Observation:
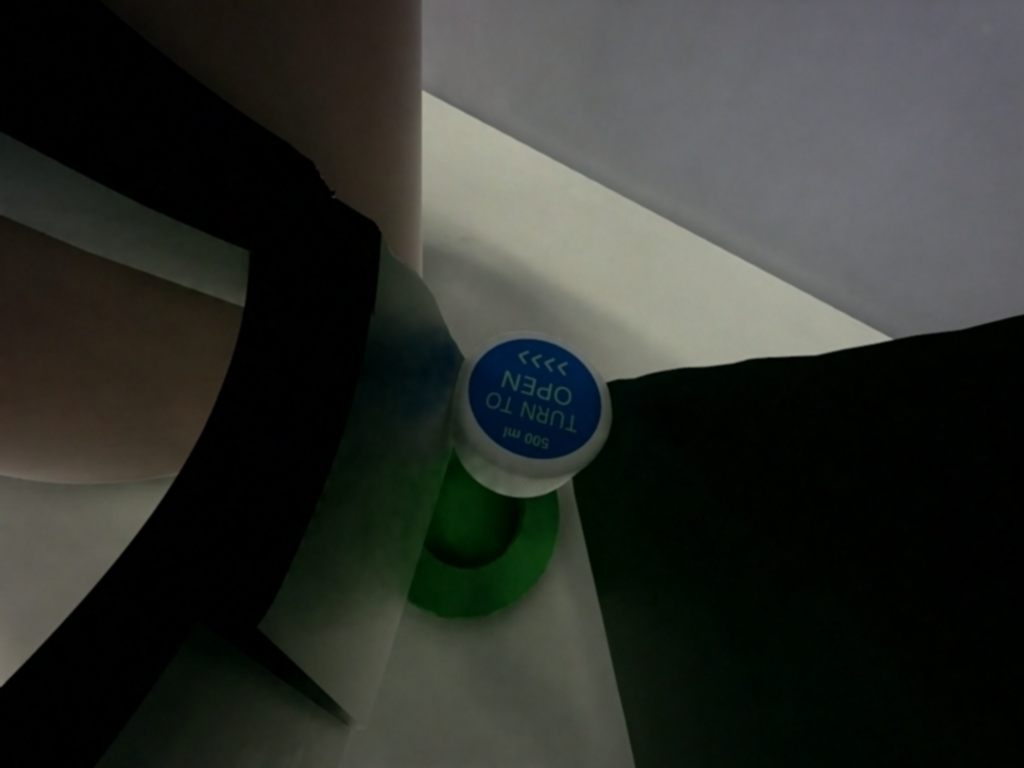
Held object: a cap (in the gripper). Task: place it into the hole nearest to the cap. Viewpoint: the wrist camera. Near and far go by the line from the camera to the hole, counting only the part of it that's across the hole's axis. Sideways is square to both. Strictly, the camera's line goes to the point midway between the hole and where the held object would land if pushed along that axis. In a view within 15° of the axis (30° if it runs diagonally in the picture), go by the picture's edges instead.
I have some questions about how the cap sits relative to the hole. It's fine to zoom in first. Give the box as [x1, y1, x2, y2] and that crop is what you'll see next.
[340, 290, 710, 660]
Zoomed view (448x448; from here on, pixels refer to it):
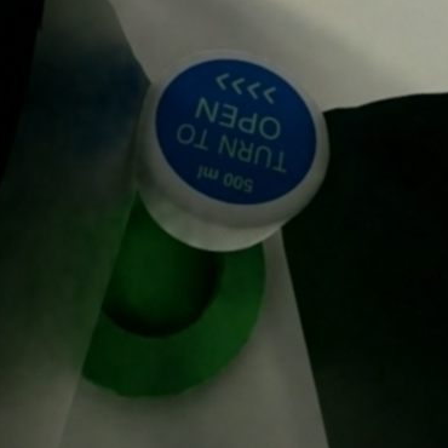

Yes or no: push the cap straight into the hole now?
No. Swing the cap's top 3° to the far side, pivoting on its bottom. Shift the cap 3.8 mm left and 12.4 mm to the near side. Then slide it straight in.
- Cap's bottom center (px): (217, 166)
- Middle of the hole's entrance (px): (159, 258)
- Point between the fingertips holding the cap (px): (224, 92)
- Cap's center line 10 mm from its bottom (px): (229, 142)
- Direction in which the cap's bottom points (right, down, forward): [-0.16, 0.50, 0.85]
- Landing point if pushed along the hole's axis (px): (193, 217)
